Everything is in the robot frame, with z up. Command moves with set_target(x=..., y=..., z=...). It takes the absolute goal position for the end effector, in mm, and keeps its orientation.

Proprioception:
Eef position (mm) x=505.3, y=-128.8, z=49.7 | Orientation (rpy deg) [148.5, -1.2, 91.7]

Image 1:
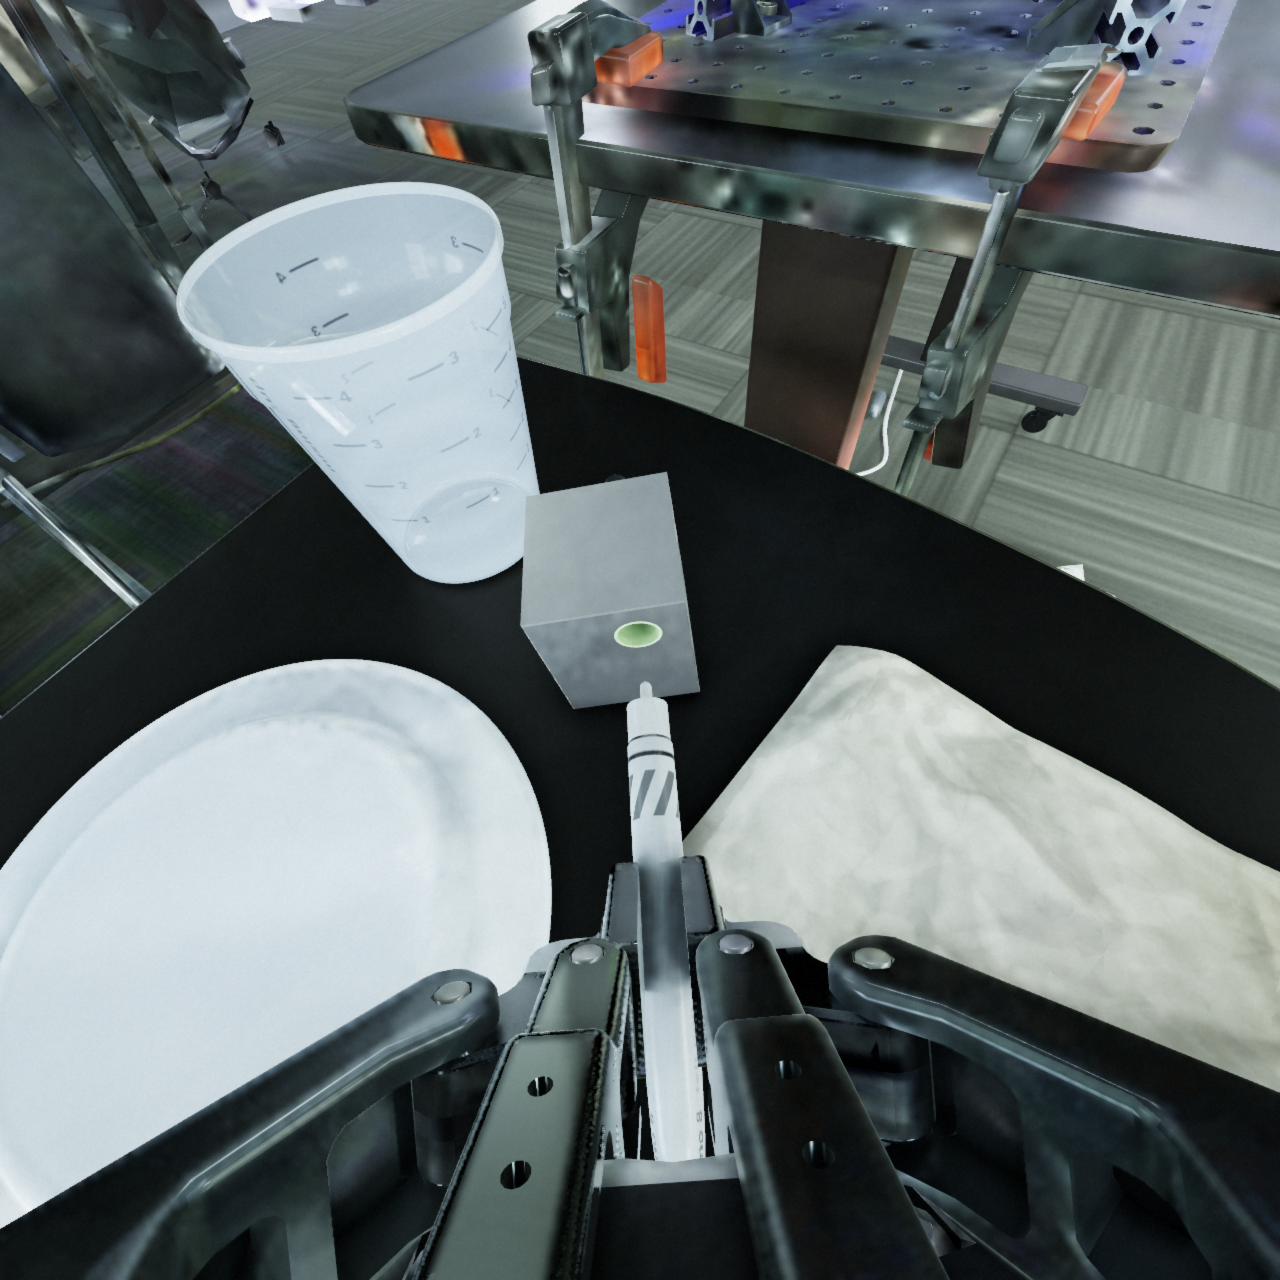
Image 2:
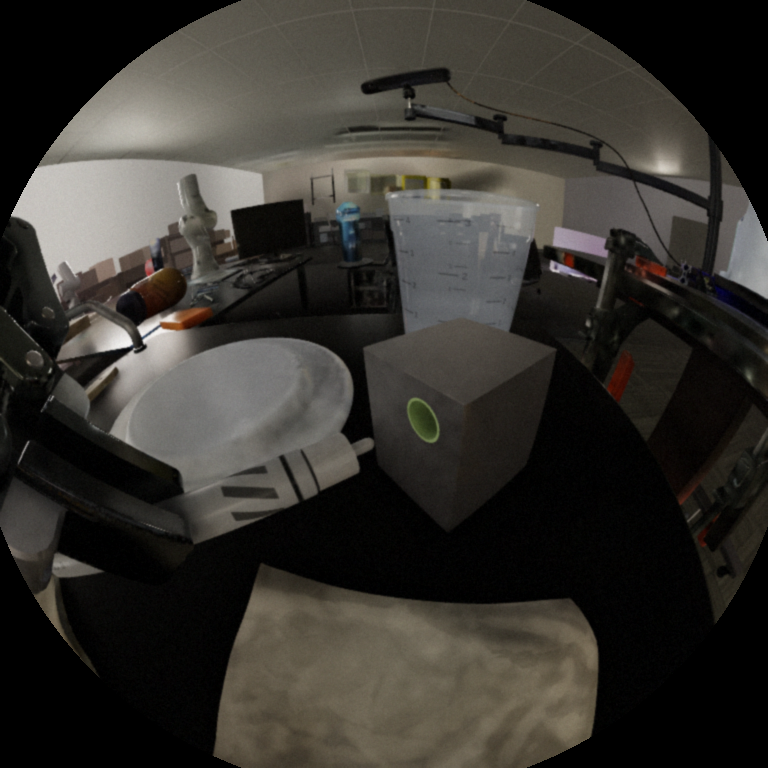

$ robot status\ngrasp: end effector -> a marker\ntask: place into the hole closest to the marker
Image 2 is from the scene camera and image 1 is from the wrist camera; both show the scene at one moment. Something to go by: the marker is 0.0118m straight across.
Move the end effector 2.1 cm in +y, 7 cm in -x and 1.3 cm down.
set_target(x=435.3, y=-107.8, z=36.7)
